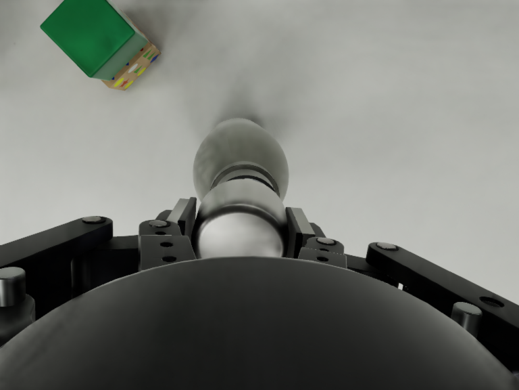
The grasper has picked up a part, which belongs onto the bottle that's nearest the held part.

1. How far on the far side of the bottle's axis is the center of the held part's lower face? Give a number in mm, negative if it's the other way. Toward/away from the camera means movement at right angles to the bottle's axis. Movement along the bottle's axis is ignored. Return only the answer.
1.9
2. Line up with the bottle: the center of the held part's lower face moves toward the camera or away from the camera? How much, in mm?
1.9 mm toward
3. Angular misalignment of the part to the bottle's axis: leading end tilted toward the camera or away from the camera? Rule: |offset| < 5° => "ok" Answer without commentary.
Toward
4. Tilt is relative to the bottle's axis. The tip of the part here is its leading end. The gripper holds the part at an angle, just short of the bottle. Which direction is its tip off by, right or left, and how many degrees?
Right, 4 degrees
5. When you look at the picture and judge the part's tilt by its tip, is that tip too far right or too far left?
The tip is too far right.
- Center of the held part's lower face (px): (242, 218)
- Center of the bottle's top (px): (245, 208)
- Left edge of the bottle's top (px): (211, 212)
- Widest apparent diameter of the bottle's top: 69 px
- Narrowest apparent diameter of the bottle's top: 66 px
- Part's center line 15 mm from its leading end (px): (241, 235)
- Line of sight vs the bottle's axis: 15°
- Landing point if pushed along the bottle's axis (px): (241, 213)
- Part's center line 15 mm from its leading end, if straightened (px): (242, 229)
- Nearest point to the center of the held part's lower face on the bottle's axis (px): (246, 214)
